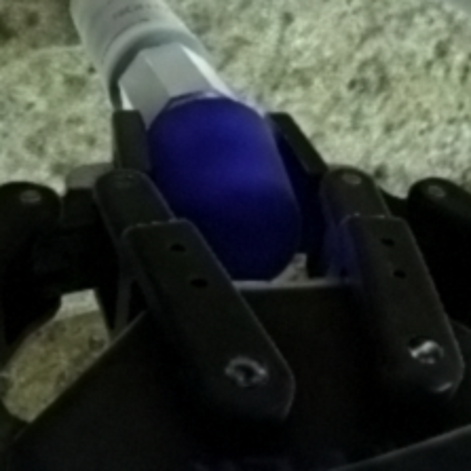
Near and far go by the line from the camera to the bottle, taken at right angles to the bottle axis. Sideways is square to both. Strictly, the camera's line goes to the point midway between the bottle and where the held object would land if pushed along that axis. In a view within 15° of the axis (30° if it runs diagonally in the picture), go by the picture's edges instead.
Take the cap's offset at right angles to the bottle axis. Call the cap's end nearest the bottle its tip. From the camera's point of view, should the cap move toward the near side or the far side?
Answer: Toward the far side.

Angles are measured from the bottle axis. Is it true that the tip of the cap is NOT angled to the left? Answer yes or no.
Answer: yes

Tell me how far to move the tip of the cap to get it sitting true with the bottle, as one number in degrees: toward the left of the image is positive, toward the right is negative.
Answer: 11°

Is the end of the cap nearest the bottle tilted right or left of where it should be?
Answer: right
